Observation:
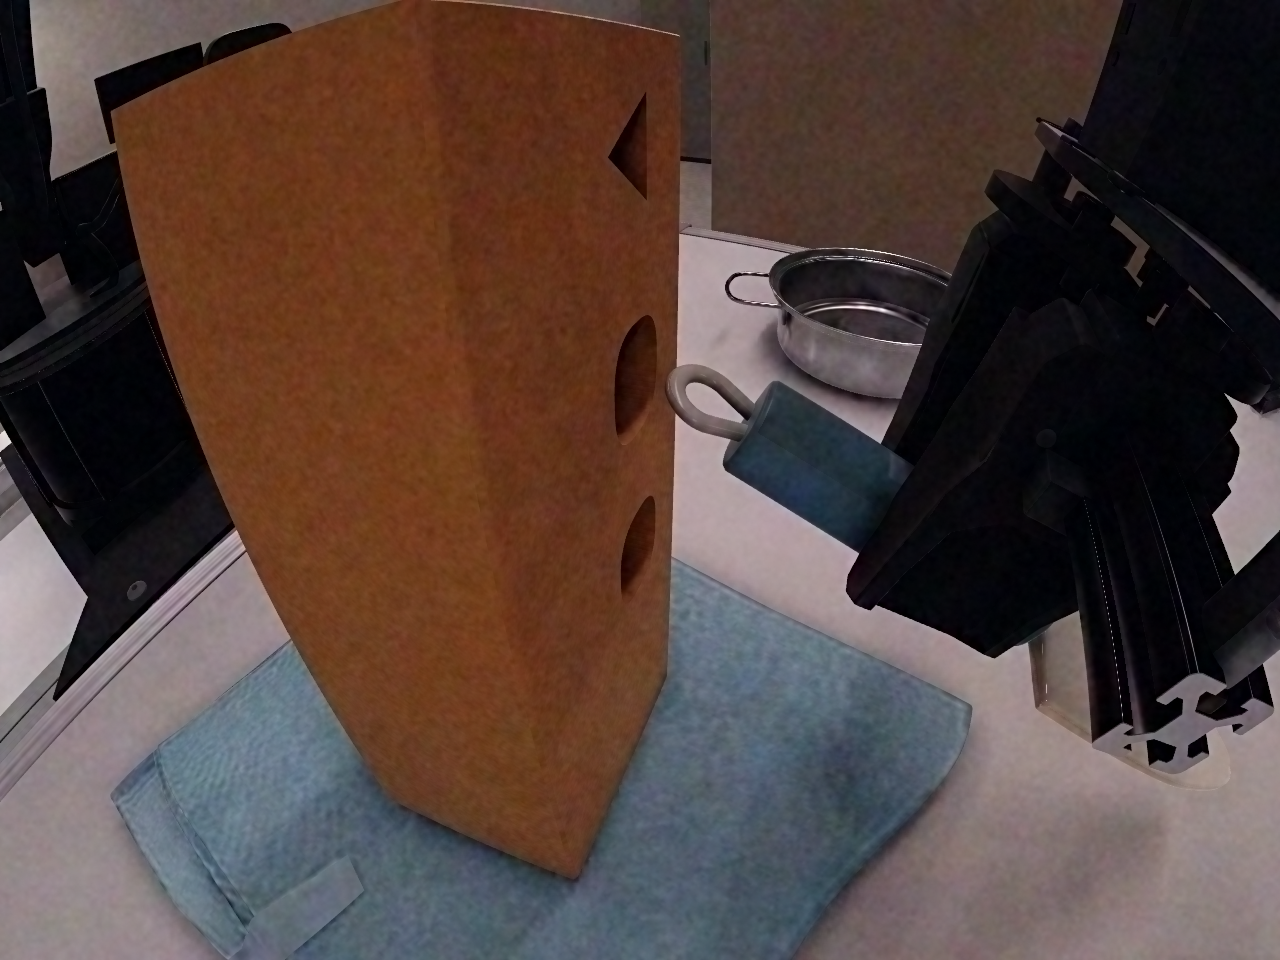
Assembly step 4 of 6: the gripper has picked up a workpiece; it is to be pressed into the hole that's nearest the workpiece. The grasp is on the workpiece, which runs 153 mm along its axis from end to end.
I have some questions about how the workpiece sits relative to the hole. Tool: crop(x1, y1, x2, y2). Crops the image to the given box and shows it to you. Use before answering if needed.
crop(470, 170, 950, 650)
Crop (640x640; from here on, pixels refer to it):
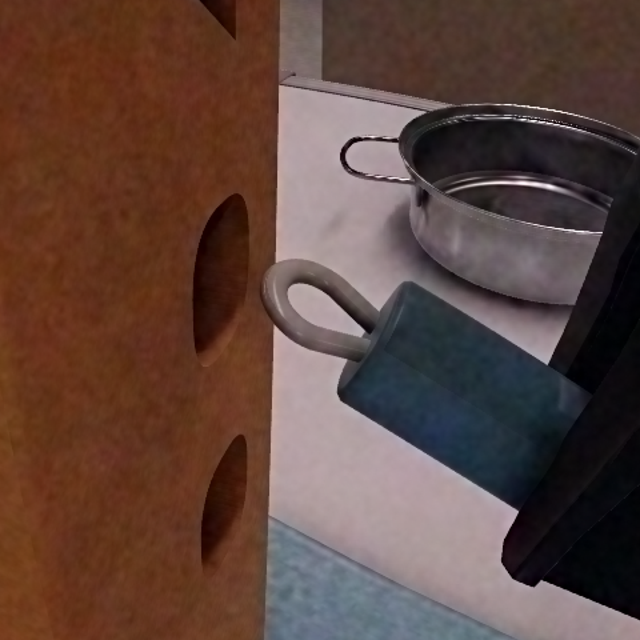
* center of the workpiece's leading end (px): [264, 273]
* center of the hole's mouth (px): [223, 279]
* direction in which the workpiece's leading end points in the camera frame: [-0.86, -0.51, -0.04]
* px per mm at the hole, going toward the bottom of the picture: 10.2
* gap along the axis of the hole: 2 mm
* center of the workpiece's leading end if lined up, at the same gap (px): [244, 282]
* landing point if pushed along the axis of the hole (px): [243, 270]
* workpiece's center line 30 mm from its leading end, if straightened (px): [553, 325]

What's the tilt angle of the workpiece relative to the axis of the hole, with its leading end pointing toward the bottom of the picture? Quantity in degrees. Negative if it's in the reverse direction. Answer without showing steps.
-22

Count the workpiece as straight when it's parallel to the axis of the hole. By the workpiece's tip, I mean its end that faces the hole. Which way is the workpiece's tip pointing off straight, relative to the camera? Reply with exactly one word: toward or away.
toward

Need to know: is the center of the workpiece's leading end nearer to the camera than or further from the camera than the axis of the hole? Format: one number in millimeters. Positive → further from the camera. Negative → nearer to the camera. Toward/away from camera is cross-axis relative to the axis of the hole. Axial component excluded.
6

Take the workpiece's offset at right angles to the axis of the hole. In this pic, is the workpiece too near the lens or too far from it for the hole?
Too far
